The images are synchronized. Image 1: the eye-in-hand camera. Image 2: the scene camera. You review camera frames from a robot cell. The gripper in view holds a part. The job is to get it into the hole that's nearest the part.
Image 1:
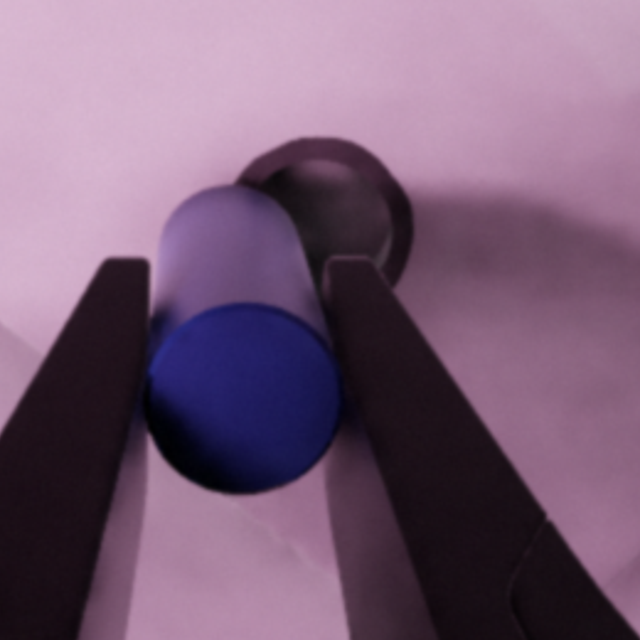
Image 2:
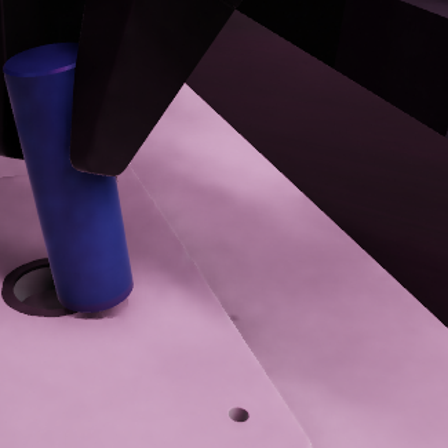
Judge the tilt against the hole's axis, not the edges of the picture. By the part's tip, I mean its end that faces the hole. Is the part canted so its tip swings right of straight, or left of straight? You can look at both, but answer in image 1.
Left
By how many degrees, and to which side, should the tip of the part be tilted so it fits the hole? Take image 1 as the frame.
6° to the right
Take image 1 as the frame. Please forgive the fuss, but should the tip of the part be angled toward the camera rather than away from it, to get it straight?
Yes
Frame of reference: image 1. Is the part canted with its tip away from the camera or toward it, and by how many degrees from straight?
Tip away from the camera, 7°
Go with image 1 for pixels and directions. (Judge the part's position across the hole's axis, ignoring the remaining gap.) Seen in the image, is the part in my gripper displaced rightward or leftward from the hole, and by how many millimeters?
Leftward, 9.3 mm
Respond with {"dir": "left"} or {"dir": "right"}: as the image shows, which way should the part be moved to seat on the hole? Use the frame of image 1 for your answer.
{"dir": "right"}
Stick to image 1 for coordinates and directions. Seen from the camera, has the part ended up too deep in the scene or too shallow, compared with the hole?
Too deep
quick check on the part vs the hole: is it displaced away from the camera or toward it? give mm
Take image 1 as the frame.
away from the camera, 4.0 mm
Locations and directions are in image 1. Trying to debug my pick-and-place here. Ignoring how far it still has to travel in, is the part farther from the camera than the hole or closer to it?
Farther
